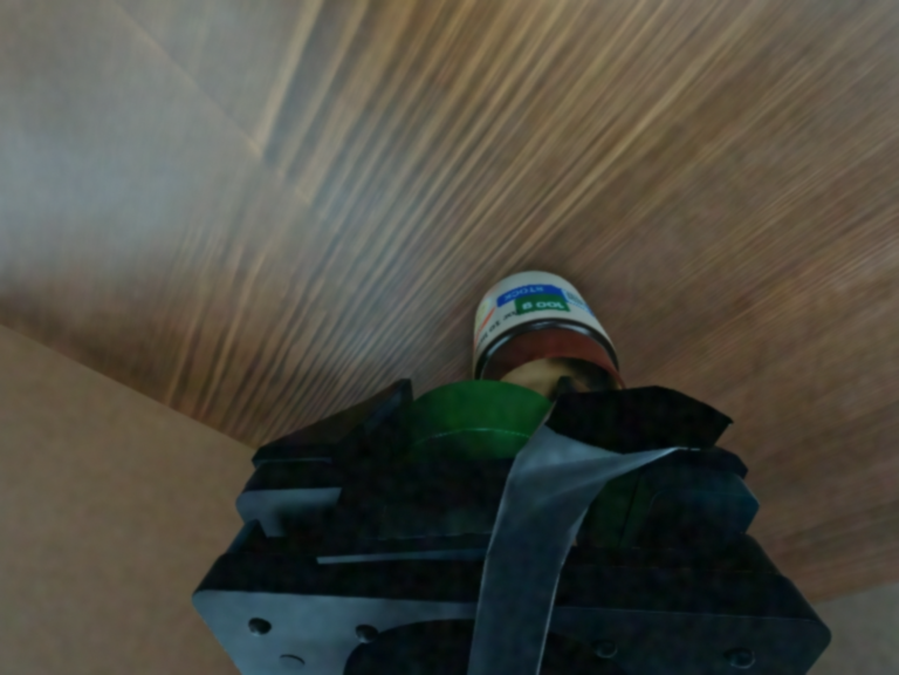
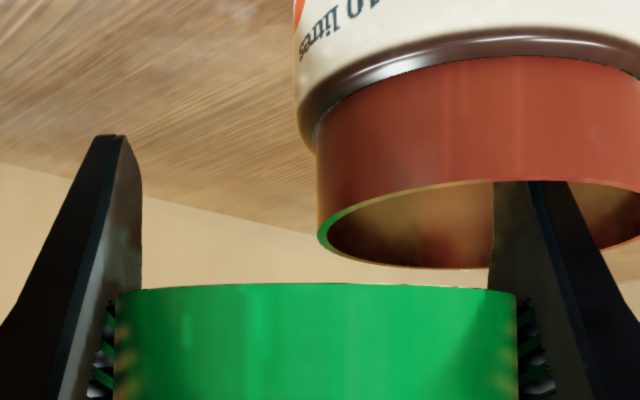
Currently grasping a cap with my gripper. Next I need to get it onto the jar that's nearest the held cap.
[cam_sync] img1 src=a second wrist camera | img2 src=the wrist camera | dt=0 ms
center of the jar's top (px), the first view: [553, 412]
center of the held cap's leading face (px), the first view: [482, 438]
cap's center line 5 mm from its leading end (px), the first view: [482, 449]
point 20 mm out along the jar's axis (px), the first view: [563, 450]
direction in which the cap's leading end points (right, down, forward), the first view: [0.07, -0.62, 0.78]
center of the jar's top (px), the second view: [486, 233]
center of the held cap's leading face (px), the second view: [316, 298]
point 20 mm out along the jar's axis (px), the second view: [496, 350]
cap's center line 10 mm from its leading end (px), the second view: [316, 357]
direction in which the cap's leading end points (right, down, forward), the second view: [0.00, -0.98, 0.19]
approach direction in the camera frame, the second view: [-0.01, -0.95, 0.30]
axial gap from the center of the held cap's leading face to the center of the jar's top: 10.3 mm
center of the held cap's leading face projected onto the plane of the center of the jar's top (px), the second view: [315, 240]
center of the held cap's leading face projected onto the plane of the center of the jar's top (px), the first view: [481, 419]

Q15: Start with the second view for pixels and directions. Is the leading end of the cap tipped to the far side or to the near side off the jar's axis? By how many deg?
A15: 7 degrees to the near side

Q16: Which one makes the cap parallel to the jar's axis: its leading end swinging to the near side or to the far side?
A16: far side

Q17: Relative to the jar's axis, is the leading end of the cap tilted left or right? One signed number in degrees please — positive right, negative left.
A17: 1

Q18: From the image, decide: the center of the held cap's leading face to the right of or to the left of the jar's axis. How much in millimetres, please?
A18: 30.0 mm left

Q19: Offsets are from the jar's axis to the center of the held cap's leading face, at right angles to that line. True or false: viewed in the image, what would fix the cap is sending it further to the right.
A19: True

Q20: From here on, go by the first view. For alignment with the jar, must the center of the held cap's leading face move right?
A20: yes

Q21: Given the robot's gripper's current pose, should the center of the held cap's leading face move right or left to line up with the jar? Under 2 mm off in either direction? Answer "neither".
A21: right
